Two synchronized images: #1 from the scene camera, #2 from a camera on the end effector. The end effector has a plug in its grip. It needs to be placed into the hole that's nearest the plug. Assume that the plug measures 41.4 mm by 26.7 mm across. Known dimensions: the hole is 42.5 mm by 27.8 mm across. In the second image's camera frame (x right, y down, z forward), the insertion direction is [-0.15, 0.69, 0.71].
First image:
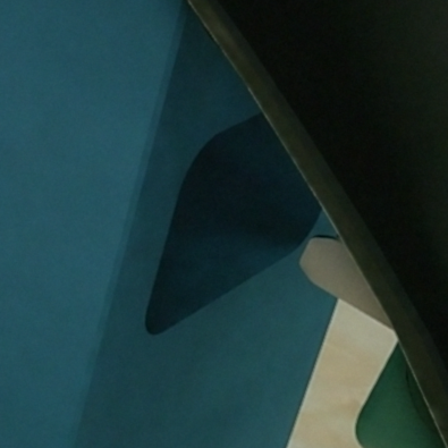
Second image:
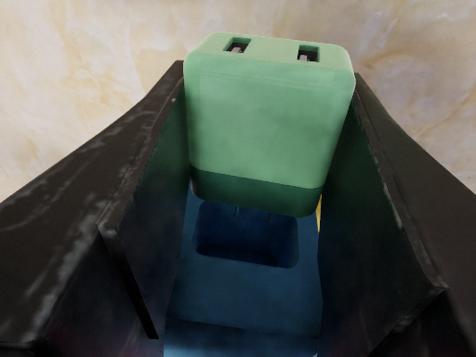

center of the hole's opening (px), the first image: [258, 198]
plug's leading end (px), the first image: [324, 234]
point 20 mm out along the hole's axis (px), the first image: [397, 273]
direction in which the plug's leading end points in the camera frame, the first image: [-0.81, -0.50, 0.30]
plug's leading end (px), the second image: [252, 216]
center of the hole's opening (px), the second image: [247, 231]
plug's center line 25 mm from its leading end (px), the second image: [258, 165]
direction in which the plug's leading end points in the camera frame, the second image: [-0.05, 0.77, 0.64]
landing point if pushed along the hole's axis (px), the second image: [247, 231]
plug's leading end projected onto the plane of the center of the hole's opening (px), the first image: [258, 198]
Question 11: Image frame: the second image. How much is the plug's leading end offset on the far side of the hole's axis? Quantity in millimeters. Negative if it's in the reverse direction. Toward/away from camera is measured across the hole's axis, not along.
+0.1
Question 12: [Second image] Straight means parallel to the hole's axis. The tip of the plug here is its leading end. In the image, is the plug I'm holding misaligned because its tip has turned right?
Yes
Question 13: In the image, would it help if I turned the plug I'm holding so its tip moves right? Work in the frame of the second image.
No
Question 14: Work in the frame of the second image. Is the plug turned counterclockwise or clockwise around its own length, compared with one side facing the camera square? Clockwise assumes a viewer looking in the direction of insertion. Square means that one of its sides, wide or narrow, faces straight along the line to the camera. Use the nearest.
clockwise
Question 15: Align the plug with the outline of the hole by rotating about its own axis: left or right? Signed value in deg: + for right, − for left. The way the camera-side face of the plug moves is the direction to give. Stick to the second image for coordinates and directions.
+7
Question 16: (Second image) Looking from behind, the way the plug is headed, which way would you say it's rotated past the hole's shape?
Clockwise.
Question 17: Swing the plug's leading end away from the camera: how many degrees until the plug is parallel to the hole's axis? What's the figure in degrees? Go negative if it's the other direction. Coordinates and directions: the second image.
+5
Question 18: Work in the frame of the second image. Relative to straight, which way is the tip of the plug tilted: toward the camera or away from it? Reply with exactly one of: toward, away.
toward
